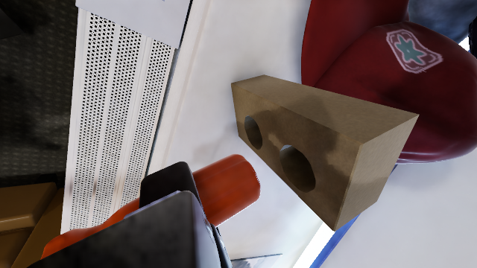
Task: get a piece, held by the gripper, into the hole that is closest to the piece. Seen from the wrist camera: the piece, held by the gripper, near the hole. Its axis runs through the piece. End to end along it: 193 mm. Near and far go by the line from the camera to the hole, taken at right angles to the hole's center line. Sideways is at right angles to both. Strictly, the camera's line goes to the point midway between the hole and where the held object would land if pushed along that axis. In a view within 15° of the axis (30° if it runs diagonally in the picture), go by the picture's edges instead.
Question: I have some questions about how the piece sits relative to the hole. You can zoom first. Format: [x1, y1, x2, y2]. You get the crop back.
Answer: [150, 70, 330, 250]
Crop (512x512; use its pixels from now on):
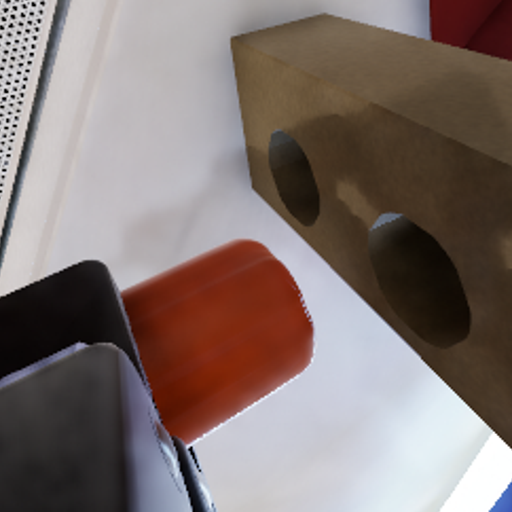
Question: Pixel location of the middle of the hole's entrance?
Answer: (413, 280)
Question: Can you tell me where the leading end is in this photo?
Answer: (284, 295)
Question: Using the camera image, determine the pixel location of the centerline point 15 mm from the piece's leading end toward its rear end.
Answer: (218, 331)
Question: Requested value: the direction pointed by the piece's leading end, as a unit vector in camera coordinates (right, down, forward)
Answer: [0.86, -0.37, 0.35]
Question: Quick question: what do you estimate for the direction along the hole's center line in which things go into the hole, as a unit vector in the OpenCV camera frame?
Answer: [0.89, -0.33, 0.31]
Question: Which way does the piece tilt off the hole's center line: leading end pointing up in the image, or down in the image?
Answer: Up
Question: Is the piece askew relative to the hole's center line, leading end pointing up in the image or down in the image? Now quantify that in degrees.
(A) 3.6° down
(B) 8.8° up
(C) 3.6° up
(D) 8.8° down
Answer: C
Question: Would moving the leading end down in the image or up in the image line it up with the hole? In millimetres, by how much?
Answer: 8.4 mm down
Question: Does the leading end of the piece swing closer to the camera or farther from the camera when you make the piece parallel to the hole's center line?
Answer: Closer
